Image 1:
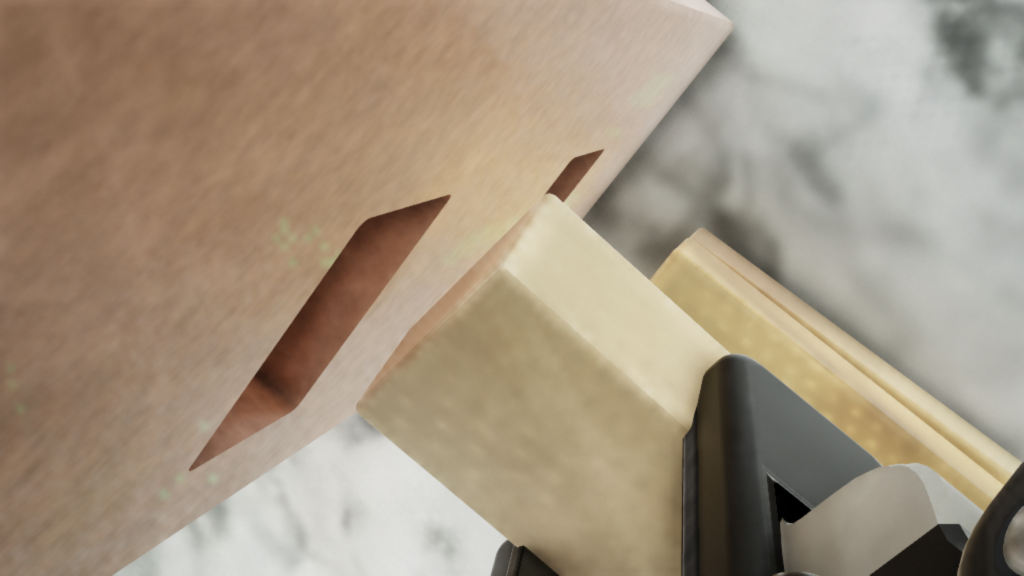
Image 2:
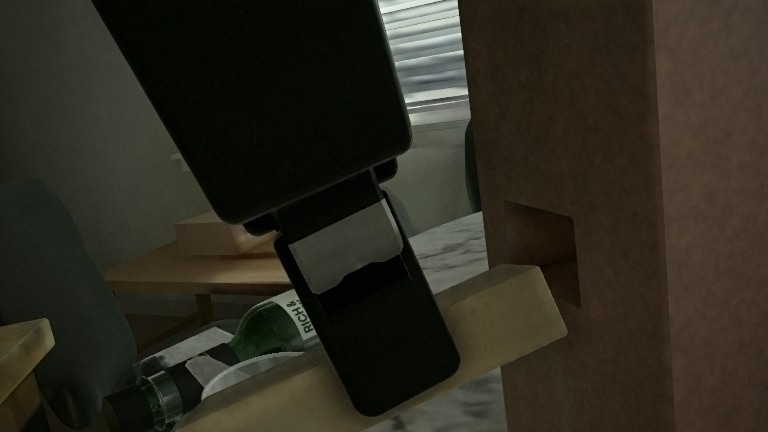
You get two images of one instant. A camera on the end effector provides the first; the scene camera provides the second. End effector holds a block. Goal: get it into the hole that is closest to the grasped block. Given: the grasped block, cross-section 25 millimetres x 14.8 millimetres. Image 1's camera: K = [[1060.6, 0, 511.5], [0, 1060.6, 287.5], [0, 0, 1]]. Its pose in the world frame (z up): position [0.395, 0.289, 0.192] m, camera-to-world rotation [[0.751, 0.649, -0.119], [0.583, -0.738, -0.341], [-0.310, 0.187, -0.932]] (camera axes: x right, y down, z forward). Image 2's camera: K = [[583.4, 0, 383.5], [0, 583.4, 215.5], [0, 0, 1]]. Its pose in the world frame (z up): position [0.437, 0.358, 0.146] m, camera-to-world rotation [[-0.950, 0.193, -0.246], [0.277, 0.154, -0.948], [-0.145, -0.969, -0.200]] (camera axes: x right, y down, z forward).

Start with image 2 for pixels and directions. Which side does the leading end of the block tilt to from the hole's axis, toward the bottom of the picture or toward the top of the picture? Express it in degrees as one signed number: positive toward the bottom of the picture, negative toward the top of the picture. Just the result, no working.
-10

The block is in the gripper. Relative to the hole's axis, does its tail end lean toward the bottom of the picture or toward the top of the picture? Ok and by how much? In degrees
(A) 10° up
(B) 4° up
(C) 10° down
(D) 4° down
C

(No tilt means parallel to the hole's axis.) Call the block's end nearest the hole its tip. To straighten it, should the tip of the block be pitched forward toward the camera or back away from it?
The tip should be pitched back away from the camera.

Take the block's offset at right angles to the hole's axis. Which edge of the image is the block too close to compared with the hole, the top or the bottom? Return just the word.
bottom

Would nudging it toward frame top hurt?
No

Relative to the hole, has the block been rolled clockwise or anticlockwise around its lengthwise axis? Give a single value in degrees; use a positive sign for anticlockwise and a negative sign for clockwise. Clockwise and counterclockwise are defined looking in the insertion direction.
15

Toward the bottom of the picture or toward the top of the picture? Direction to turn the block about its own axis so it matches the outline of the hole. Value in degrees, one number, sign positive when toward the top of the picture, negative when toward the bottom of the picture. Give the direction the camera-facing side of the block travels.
-15

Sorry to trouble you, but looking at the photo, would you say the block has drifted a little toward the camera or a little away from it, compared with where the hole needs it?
toward

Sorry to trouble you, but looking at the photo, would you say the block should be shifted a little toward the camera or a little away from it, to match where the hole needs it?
away

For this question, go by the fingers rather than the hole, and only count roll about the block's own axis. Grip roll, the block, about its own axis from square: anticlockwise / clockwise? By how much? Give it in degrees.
12° anticlockwise
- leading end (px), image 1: (448, 300)
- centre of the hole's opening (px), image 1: (324, 328)
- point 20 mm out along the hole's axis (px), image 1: (487, 474)
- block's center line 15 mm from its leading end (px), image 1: (564, 401)
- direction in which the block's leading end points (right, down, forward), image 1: [-0.74, -0.66, -0.13]
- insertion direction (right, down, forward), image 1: [-0.75, -0.65, 0.12]
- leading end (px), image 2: (533, 295)
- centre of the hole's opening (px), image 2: (538, 249)
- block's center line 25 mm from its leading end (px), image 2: (427, 343)
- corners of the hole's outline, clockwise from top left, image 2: (503, 199), (573, 217), (581, 309), (511, 274)
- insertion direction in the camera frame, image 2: [0.95, -0.19, 0.25]
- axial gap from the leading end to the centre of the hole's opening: 6.3 mm
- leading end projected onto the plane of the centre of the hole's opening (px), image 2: (559, 288)
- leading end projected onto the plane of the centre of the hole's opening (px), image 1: (399, 257)

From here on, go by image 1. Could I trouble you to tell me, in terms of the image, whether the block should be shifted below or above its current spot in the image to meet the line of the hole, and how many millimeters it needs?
Below, 9.6 mm
